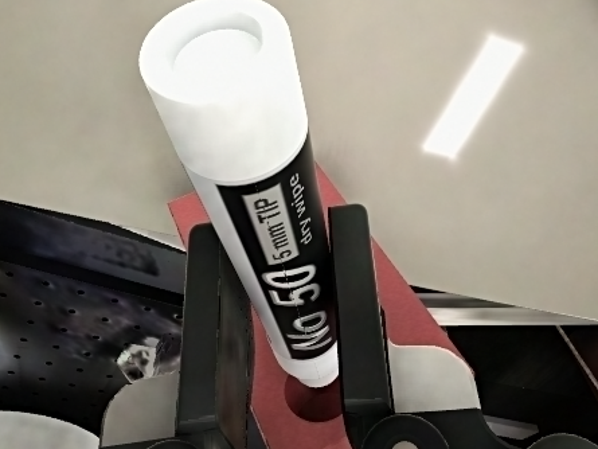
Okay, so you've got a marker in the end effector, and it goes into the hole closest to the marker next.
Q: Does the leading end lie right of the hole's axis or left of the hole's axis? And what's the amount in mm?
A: 0.8 mm right

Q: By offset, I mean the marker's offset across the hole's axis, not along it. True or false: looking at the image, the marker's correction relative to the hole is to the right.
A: False

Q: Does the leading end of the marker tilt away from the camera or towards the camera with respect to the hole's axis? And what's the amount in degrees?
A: 11 degrees away

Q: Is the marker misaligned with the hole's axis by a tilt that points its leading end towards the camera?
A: no

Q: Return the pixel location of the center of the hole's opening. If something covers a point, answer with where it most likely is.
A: (319, 387)

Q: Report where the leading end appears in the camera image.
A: (316, 362)

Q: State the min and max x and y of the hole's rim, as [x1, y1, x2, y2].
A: [284, 356, 355, 422]

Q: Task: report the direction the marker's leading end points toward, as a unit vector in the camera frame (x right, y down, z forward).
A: [0.14, 0.61, 0.78]

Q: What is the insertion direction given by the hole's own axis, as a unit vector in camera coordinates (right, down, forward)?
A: [0.15, 0.75, 0.64]

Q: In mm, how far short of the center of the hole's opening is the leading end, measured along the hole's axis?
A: 10.5 mm

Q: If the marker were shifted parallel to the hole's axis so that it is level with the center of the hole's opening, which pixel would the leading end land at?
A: (322, 385)
